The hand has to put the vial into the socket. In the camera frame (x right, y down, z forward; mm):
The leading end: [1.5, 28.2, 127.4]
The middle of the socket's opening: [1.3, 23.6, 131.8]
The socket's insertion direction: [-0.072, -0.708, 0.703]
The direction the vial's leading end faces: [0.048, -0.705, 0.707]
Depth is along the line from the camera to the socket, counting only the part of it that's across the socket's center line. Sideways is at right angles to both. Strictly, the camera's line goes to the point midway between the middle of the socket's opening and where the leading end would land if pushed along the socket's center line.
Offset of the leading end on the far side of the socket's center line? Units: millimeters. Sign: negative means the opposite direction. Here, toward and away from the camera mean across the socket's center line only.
0
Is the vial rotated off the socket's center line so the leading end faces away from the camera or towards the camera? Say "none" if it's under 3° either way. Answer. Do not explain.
none
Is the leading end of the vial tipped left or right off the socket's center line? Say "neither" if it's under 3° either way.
right
